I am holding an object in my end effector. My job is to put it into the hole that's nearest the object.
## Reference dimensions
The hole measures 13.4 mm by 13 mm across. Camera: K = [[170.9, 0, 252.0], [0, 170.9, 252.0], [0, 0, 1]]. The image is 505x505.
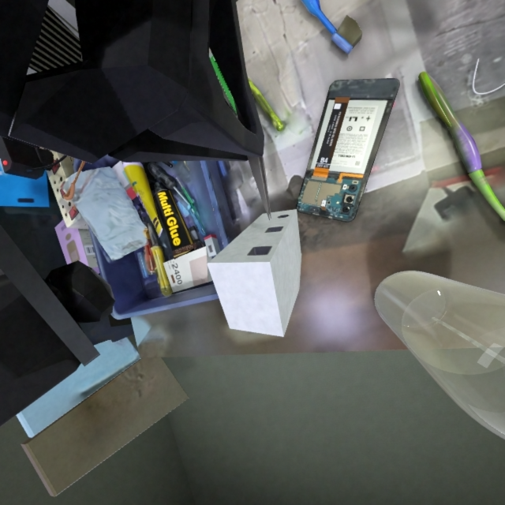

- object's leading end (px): [270, 219]
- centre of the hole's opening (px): [274, 229]
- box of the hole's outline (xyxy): [265, 226, 283, 232]
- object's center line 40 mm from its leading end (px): [258, 169]
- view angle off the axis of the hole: 73°
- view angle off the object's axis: 66°
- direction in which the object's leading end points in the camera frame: [0.27, 0.80, 0.54]
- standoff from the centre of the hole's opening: 9.8 mm
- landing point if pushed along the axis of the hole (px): [272, 230]
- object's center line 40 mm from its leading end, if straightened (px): [261, 168]
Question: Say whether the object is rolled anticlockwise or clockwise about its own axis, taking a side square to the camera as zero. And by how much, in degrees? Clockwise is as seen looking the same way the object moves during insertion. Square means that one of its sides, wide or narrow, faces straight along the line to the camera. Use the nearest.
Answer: Unclear from this view: somewhere between 64° clockwise and 13° clockwise. I'd look again from closer, or from another side.
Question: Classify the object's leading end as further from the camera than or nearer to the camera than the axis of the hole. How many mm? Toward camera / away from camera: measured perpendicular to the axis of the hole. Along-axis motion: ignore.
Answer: Hard to tell from this view: somewhere between 5.0 mm nearer and 8.0 mm further. A closer look or another angle would help.
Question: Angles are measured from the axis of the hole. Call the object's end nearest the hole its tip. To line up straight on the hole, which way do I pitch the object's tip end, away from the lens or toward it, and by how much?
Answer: Toward the lens, 10°
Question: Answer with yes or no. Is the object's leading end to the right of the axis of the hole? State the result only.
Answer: no
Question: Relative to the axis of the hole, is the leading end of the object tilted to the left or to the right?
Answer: right
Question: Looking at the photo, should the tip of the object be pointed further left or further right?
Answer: It should be pointed further left.
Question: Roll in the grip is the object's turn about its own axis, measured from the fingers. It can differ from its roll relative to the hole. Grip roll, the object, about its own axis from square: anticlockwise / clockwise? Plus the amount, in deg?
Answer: Can't tell exactly from this view: probably between 15° clockwise and 35° anticlockwise. I'd look again from closer, or from another side.
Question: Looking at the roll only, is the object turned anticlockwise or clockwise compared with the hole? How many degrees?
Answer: Unclear from this view: somewhere between 49° clockwise and 2° anticlockwise. I'd look again from closer, or from another side.
